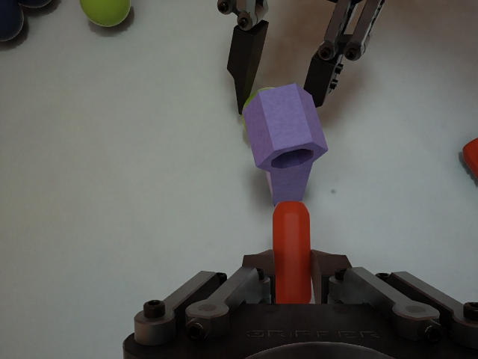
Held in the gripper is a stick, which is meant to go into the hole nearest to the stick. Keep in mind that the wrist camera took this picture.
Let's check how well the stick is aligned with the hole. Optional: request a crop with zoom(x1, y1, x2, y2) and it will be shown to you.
zoom(190, 120, 400, 330)
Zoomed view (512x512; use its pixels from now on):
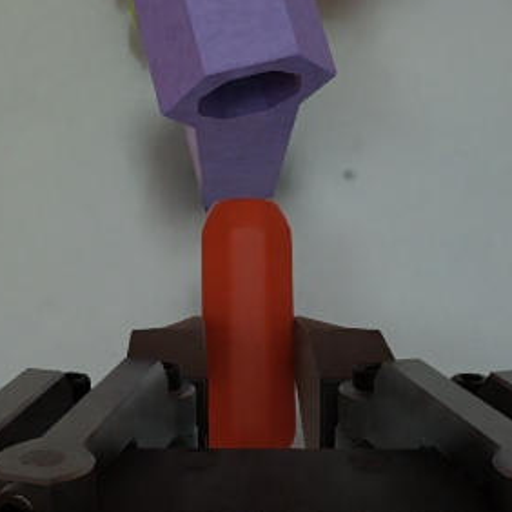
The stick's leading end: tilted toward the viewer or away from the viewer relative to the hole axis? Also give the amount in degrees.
Toward, 7 degrees
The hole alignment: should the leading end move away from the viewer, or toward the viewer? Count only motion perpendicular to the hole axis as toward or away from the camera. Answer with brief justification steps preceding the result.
Leading end at [245, 202], hole at [249, 95]
Gap along the axis ≈ 16.7 mm
Pushed straight in, it lands at [224, 125]
Its miss has a component of 22.2 px away from the viewer
Scale that way ≈ 1.75 px/mm
Offset = 22.2 / 1.75 = 12.7 mm
So: Toward
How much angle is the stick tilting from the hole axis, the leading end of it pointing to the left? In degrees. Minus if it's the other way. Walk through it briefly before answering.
Leading end at [245, 202]
30 mm back along its center line: [247, 355]
If it were straight, that would be at [284, 349]
The difference has a component of 37.9 px to the left
At about 5.22 px/mm, that's 37.9 / 5.22 = 7.3 mm
Its tail end leans asin(7.3 / 30) = 14° that way, so its leading end points to the right
So: -14
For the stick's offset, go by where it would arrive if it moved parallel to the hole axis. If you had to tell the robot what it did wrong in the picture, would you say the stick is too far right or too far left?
I'd say it's too far left.
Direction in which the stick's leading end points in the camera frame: [0.01, -0.98, 0.20]
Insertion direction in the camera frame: [-0.21, -0.92, 0.34]
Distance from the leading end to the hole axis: 14.2 mm
